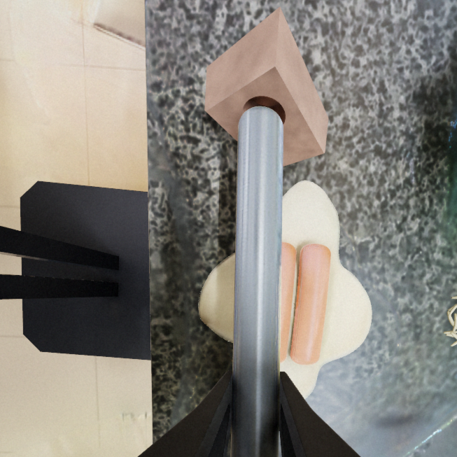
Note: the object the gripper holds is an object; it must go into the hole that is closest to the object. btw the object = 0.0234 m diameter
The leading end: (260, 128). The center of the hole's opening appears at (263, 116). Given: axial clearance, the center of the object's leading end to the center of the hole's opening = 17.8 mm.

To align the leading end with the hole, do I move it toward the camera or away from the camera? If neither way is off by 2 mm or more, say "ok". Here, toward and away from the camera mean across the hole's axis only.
away
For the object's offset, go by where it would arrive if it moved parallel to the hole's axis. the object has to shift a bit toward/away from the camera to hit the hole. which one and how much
away, 15 mm
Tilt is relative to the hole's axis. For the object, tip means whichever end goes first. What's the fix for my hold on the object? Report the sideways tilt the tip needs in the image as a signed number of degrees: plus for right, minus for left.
3°
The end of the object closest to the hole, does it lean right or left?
It leans left.
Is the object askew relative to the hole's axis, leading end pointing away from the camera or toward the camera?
away
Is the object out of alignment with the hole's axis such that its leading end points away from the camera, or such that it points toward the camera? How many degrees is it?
8 degrees away
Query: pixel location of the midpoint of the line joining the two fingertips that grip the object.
(256, 380)
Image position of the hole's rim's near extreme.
(265, 96)
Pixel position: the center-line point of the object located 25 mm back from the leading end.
(260, 175)
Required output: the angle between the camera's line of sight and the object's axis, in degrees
46
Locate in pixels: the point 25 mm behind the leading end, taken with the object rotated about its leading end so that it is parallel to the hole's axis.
(257, 179)
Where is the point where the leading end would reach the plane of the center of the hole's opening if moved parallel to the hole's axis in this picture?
(263, 91)
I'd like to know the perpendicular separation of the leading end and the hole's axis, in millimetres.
15
